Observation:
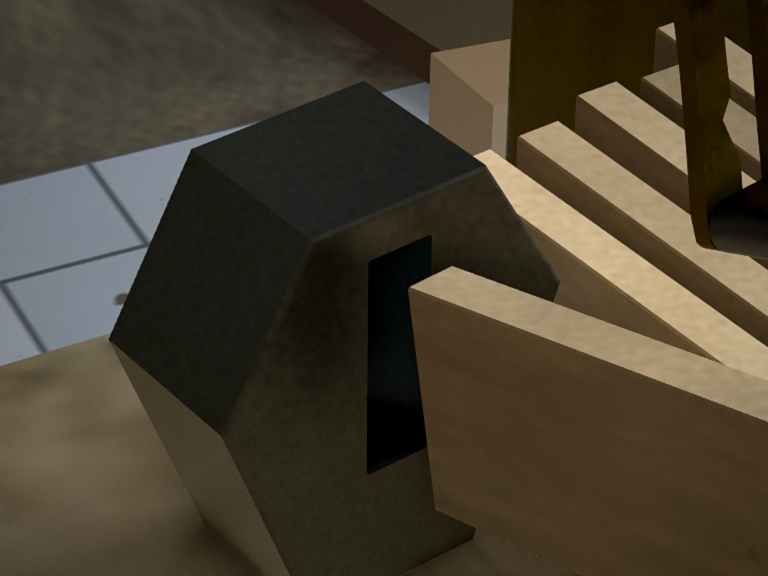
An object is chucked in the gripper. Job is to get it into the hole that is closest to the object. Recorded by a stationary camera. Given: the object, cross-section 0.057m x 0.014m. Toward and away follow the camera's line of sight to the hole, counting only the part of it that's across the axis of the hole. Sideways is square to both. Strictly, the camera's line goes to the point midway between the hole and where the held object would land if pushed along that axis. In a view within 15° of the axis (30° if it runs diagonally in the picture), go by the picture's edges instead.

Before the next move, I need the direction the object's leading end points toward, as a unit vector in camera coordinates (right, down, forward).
[-0.66, -0.25, 0.70]
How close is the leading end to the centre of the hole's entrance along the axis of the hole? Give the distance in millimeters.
14.4 mm
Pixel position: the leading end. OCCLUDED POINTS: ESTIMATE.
(442, 389)
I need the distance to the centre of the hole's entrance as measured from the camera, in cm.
67.9 cm
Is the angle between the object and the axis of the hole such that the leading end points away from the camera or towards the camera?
away
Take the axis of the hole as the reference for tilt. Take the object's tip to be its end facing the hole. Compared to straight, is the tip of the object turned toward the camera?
No
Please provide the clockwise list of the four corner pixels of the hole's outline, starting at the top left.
(368, 261), (432, 233), (427, 447), (366, 476)
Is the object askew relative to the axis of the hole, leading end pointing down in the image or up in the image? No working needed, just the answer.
down
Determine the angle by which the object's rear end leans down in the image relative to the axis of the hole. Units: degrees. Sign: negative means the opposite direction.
-11
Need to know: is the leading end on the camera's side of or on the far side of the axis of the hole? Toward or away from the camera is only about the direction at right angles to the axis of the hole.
far side
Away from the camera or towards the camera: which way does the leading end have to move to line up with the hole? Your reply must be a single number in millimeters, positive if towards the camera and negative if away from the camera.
1.7
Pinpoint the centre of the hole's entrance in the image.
(398, 357)
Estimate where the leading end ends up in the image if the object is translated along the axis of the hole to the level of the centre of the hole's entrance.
(403, 358)
